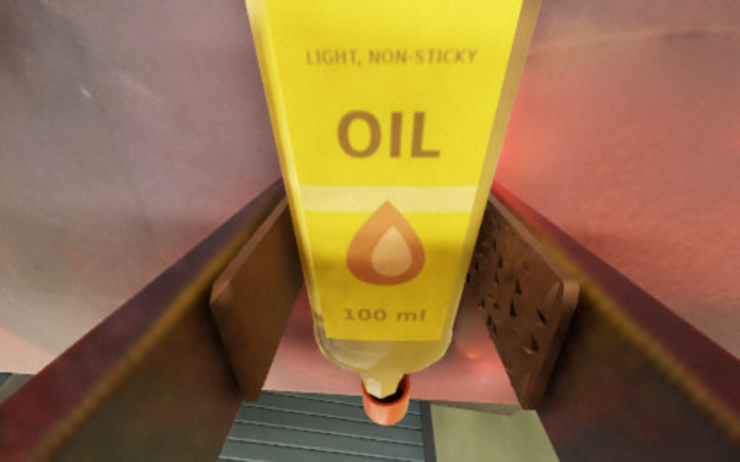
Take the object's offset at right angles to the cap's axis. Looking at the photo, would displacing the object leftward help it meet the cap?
No
